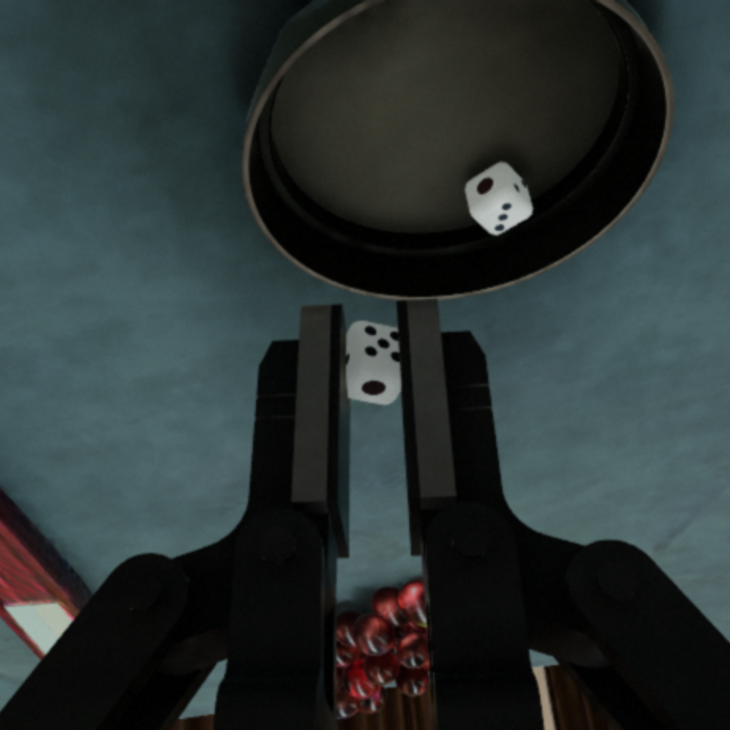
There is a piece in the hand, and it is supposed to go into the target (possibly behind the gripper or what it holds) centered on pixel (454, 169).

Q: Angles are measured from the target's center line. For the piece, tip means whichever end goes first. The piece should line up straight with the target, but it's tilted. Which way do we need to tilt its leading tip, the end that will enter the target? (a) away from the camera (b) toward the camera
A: b
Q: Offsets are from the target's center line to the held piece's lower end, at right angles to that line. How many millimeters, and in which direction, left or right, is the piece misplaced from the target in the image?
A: 20.0 mm, left
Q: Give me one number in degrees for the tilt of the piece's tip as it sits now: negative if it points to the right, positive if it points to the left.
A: -4°
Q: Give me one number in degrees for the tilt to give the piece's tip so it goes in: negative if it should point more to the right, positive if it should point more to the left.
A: +4°
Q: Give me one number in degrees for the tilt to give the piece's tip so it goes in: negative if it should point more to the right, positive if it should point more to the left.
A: +4°
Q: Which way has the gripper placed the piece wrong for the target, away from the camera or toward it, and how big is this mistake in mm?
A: Away from the camera, 3.6 mm.
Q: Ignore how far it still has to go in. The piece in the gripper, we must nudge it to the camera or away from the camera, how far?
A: To the camera, 3.6 mm.
